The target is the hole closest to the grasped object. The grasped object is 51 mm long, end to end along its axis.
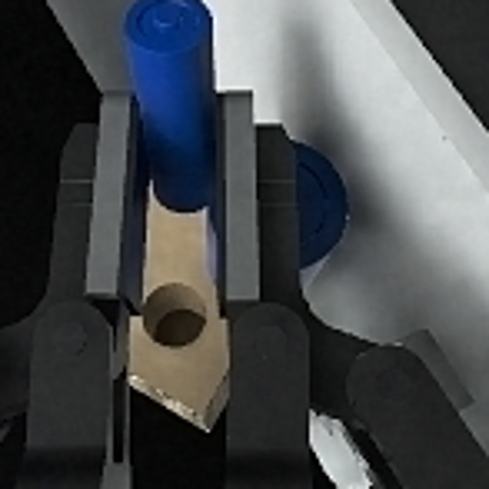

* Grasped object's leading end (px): [185, 187]
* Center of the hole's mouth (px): [174, 315]
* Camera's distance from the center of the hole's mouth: 22.9 cm
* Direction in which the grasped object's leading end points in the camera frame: [0.05, 0.56, 0.83]
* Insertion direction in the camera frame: [0.07, 0.44, 0.90]
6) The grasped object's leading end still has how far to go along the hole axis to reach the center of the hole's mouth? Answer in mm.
Can't tell exactly from this far: roughly 57 to 81 mm. A closer look would help.
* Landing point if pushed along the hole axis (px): [205, 288]
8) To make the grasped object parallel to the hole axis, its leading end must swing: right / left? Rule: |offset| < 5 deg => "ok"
ok
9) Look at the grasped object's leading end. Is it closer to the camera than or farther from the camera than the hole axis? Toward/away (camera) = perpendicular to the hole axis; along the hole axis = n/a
Farther
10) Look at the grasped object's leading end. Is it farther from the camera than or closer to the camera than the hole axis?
Farther
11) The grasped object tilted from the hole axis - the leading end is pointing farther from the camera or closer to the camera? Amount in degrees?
Closer, 8 deg
